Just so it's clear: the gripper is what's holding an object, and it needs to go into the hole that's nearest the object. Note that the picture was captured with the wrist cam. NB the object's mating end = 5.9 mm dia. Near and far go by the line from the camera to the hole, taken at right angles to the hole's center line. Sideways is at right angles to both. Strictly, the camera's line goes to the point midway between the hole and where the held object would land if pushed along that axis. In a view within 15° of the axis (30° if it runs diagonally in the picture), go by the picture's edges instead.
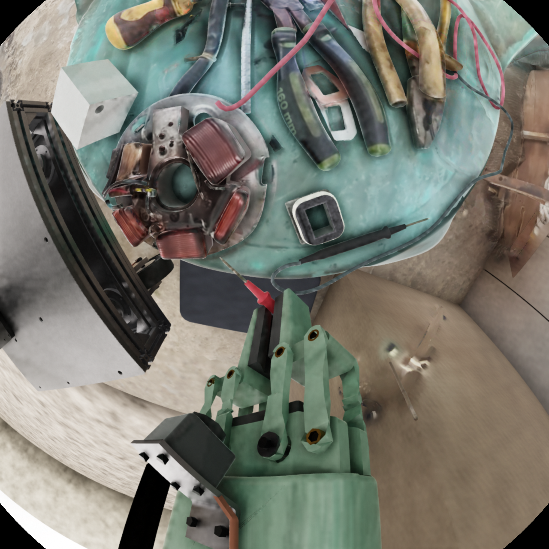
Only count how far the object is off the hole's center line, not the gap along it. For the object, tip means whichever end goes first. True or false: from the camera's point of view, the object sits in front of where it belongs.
False
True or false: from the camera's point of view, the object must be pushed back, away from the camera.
False
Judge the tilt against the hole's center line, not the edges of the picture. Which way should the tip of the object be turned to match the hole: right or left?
Right
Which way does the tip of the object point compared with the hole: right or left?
Left
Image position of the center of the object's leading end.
[219, 256]
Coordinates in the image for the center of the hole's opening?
[99, 109]
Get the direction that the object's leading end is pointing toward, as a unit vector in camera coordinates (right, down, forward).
[-0.67, -0.66, -0.35]
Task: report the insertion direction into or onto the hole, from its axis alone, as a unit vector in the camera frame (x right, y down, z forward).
[-0.61, -0.71, -0.34]
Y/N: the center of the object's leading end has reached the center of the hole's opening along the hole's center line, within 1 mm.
No
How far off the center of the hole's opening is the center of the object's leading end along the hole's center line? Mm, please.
126.5 mm
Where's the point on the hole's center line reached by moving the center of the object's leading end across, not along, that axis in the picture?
[223, 254]
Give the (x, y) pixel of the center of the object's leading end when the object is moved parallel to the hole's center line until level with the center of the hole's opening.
[99, 116]
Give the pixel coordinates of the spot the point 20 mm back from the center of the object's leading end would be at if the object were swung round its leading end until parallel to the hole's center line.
[240, 279]
